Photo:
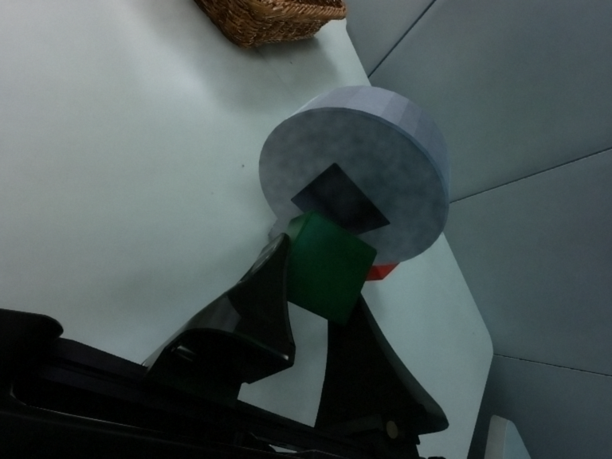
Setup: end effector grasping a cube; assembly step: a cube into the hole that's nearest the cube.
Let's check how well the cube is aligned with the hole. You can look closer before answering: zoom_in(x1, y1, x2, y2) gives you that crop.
zoom_in(220, 140, 420, 340)
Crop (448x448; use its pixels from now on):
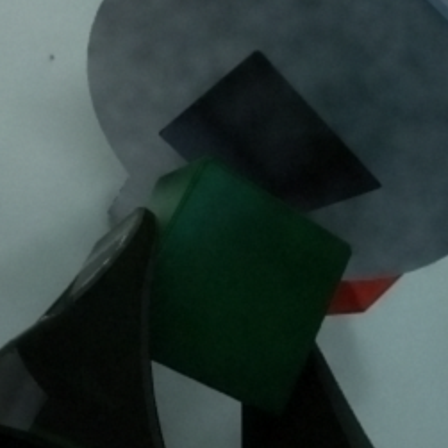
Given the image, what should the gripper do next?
Swing the cube's back end 22 deg nearer to the camera, pivoting on its leading end. Twist it 5 deg clockwise, as seen from its back end. Shift the cube 4 mm to the left and 9 mm nearer to the camera. Then push it straight in.
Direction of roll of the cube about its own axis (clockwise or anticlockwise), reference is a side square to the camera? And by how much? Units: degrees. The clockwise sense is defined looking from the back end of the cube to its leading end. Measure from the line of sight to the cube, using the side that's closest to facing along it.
Clockwise, 21 deg
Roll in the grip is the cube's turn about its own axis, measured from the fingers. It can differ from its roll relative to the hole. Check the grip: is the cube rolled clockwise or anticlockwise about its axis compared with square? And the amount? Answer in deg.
Anticlockwise, 7 deg
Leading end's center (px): (245, 206)
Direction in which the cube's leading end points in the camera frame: [0.46, -0.87, 0.20]
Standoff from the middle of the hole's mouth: 12 mm
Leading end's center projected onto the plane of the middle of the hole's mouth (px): (259, 179)
